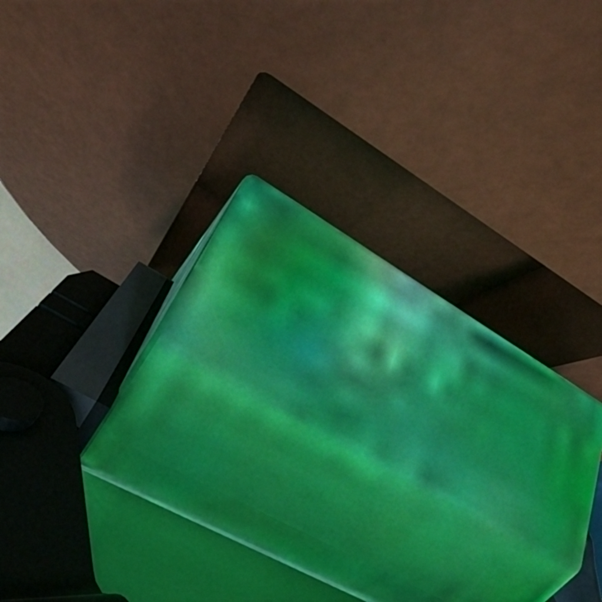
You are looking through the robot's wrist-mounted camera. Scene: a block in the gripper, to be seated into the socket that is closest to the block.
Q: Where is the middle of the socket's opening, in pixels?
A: [352, 298]

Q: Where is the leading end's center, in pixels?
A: [343, 340]

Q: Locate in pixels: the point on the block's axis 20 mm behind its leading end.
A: [301, 442]

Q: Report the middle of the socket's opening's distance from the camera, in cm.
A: 9.5 cm

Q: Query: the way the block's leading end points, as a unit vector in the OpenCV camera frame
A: [0.39, -0.83, 0.40]

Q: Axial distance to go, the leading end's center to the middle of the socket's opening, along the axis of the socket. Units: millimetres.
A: 4 mm

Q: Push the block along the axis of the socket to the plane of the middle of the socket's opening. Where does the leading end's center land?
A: [350, 320]

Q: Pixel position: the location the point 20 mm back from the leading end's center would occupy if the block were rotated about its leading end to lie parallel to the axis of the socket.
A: [307, 443]

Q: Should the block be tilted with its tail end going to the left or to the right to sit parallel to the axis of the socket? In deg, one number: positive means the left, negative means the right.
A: -3.1

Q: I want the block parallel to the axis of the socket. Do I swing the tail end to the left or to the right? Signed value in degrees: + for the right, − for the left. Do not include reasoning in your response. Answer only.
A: +3.1

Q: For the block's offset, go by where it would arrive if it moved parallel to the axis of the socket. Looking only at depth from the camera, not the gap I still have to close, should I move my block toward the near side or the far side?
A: Toward the near side.

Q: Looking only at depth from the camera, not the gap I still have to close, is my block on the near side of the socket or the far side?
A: It's on the far side.

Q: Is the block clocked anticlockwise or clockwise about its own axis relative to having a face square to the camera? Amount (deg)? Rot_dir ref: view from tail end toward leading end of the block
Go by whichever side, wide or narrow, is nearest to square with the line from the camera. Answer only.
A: clockwise, 21.4°

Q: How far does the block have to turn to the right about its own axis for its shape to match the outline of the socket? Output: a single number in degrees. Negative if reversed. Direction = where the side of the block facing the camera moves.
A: +0.6

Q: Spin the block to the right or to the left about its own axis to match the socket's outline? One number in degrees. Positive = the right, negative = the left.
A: +0.6

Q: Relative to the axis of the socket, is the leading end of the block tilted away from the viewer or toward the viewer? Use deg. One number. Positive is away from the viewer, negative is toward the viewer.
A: -3.2

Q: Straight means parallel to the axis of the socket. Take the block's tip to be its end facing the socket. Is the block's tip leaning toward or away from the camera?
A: It's leaning toward the camera.
